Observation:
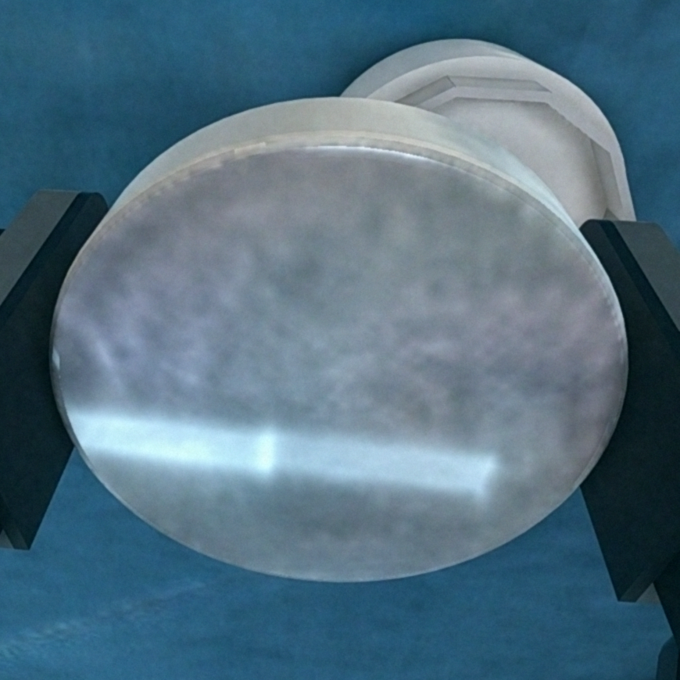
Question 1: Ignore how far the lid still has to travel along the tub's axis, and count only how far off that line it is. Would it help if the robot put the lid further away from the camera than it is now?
Yes

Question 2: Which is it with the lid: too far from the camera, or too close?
Too close to the camera, 8 mm.

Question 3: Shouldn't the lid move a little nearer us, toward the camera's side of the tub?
No

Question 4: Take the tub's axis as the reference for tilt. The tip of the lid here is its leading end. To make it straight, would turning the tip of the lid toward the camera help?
No

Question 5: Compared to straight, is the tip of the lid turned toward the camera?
Yes

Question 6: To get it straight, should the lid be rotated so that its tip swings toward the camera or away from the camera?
Away from the camera

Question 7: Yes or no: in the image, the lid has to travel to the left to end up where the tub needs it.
No

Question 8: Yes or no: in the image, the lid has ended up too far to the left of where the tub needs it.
Yes
